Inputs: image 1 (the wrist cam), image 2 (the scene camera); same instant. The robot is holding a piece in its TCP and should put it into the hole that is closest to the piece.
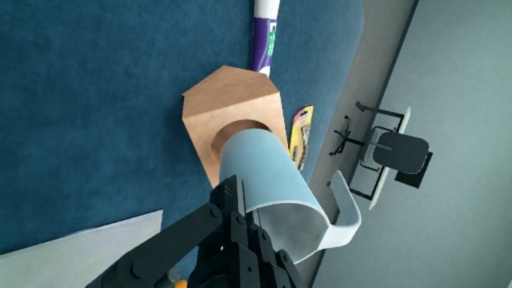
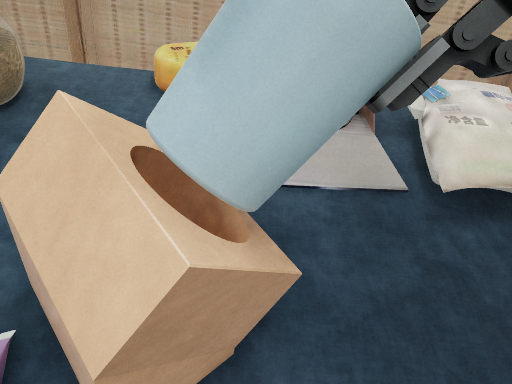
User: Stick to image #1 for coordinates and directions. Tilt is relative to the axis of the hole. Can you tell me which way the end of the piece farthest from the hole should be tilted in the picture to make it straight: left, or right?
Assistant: Right
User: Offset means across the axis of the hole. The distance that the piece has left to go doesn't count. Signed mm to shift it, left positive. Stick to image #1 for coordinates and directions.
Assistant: 6 mm
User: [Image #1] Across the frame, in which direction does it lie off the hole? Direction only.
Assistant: right
